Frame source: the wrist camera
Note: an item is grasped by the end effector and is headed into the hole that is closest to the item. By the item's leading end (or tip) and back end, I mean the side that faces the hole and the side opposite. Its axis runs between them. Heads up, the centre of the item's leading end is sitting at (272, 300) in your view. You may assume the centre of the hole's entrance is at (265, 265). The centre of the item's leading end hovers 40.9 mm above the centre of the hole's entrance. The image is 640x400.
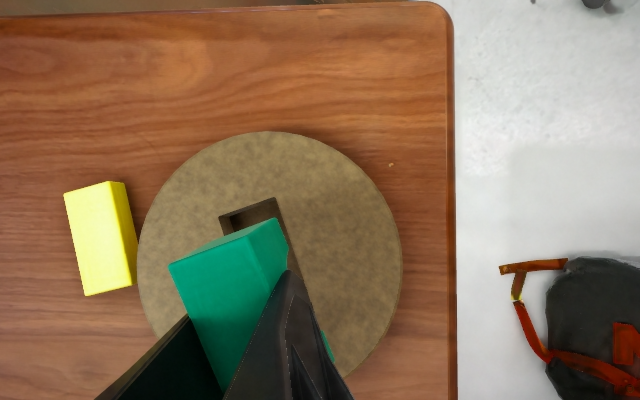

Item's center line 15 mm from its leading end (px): (259, 318)
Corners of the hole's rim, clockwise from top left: (217, 216), (275, 196), (315, 315), (256, 334)
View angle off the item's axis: 30°
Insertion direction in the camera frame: [0.07, 0.04, 1.00]
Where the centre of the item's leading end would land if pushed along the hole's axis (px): (289, 281)
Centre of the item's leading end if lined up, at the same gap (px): (242, 279)
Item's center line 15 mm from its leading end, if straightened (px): (264, 310)
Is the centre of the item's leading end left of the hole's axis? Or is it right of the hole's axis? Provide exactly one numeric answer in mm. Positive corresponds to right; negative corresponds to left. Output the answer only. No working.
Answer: 11.9
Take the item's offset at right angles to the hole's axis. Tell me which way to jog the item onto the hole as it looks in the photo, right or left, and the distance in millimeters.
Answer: Left, 11.9 millimeters
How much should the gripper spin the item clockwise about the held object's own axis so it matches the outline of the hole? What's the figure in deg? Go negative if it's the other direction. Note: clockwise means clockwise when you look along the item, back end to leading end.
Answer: 1
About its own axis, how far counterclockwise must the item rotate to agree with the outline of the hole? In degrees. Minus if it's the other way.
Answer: -1
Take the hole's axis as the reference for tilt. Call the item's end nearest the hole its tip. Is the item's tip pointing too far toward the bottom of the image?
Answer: No
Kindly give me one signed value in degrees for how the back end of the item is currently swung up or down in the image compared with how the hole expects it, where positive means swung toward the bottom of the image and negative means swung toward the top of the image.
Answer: +11°
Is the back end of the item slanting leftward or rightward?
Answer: It slants leftward.
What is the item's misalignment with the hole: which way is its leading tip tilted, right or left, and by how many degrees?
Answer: Right, 6 degrees
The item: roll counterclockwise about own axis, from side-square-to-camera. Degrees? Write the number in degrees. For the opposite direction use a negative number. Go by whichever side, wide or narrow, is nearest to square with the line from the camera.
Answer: -33
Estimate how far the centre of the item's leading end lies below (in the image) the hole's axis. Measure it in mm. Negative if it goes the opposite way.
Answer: 7.8
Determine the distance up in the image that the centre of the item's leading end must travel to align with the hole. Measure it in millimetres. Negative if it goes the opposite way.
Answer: 7.8
